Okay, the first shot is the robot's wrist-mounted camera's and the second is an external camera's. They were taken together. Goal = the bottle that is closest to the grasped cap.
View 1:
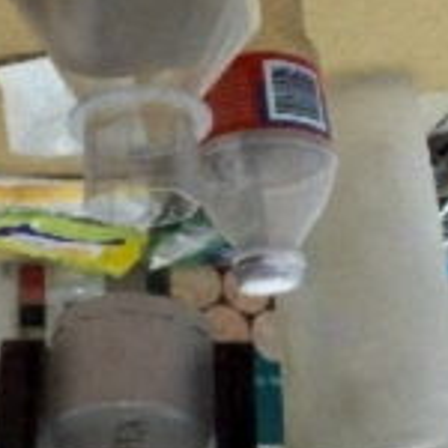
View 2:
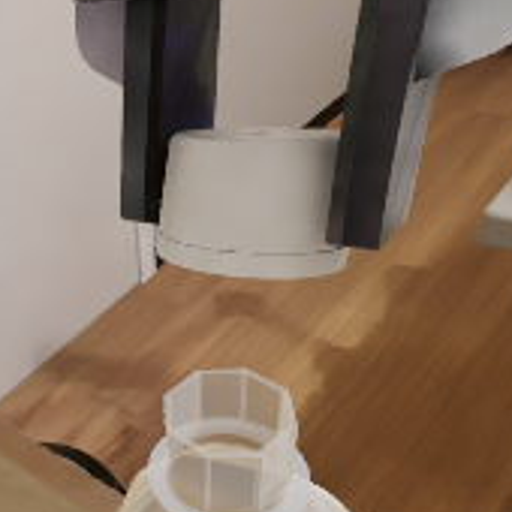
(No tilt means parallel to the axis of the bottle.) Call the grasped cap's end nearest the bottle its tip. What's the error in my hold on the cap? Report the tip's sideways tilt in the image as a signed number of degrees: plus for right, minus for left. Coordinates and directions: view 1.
4°
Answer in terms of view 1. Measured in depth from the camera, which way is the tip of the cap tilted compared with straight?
Away from the camera
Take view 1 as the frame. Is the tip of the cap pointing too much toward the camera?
No
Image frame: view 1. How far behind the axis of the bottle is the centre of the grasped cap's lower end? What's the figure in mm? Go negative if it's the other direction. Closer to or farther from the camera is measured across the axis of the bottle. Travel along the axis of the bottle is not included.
-10
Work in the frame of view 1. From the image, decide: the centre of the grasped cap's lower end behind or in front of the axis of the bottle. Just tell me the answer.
In front
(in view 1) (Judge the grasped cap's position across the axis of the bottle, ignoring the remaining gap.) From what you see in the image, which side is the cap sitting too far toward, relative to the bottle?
The left
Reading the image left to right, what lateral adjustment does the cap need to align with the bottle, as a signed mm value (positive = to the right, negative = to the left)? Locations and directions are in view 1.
+2 mm
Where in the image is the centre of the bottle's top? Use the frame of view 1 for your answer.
x=142, y=208
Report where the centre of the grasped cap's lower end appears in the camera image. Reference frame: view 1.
x=134, y=337
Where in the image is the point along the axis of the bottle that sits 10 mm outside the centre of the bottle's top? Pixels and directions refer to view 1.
x=143, y=253
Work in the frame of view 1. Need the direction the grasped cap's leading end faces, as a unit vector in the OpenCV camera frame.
[0.04, -0.73, 0.68]
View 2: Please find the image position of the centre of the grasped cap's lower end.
x=247, y=256
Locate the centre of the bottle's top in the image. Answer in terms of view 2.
x=227, y=410
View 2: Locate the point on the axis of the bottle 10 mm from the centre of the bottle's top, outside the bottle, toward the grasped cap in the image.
x=228, y=374
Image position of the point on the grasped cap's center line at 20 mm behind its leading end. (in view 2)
x=263, y=139
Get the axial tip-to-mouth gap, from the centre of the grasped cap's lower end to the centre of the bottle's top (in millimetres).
30 mm
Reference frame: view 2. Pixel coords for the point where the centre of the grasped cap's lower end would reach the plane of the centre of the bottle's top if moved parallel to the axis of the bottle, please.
x=241, y=375
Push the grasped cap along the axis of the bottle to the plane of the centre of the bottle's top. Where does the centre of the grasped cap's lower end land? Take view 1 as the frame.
x=131, y=190
